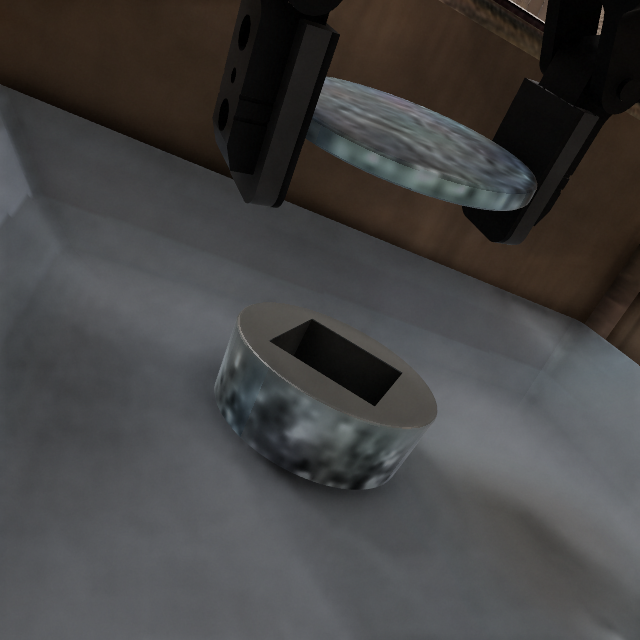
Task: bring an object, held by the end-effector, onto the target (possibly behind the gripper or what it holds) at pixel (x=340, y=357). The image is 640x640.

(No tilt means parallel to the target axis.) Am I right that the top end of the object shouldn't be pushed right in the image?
No
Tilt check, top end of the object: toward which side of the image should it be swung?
Right
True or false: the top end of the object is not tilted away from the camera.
True
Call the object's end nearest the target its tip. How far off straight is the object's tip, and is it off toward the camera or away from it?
12°, away from the camera
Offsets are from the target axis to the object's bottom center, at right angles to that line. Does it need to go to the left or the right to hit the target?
right
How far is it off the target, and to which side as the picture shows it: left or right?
10.6 mm to the left
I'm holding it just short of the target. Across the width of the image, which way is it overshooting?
To the left.
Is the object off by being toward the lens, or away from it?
Toward the lens, 4.8 mm.
